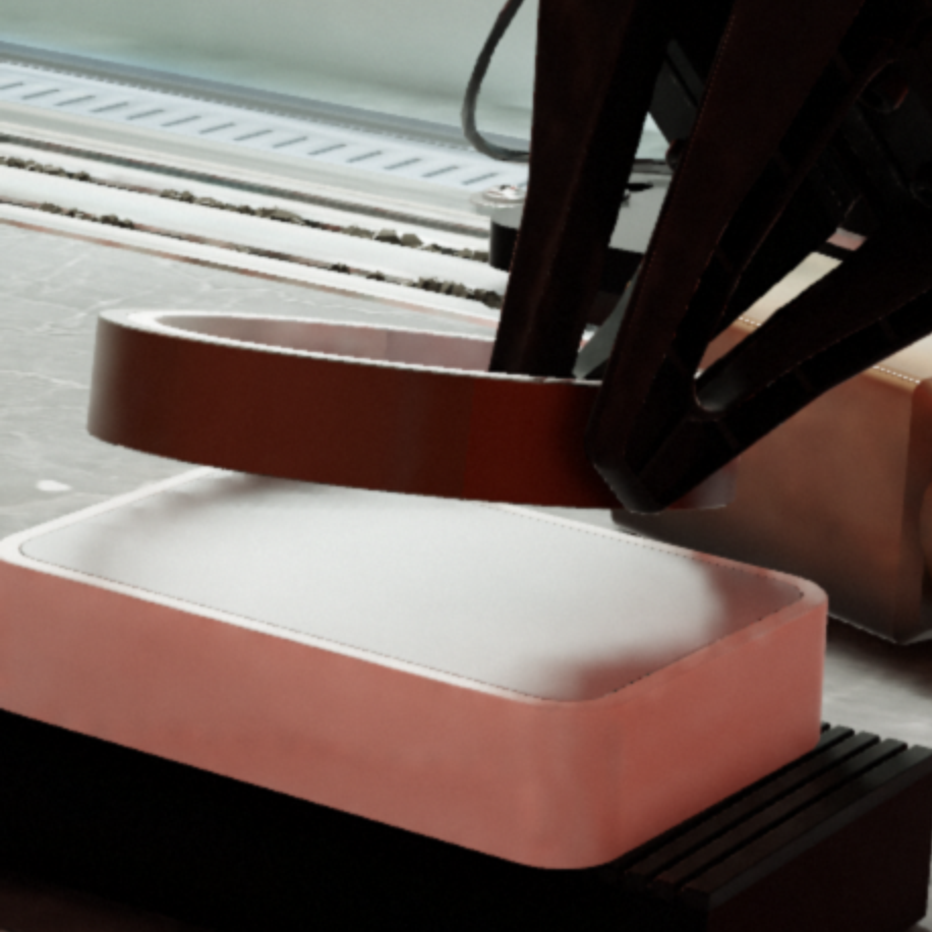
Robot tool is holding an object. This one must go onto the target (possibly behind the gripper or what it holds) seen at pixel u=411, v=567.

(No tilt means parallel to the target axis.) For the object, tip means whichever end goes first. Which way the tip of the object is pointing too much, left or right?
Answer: It points too much to the left.

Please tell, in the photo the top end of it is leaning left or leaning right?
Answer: right

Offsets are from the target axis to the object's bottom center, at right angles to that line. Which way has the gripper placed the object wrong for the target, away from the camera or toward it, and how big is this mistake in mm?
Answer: Away from the camera, 8.4 mm.

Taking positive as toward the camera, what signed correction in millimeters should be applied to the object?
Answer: +8.4 mm

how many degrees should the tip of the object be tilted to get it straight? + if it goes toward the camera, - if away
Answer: -12°

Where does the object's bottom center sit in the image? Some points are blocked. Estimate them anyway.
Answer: (412, 463)

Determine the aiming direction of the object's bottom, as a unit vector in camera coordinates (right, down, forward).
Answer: [-0.11, 0.99, 0.09]

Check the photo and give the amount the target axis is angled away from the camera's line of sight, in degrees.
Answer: 72°

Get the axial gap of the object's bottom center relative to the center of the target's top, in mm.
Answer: 12.5 mm

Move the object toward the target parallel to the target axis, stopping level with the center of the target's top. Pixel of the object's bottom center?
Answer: (408, 548)
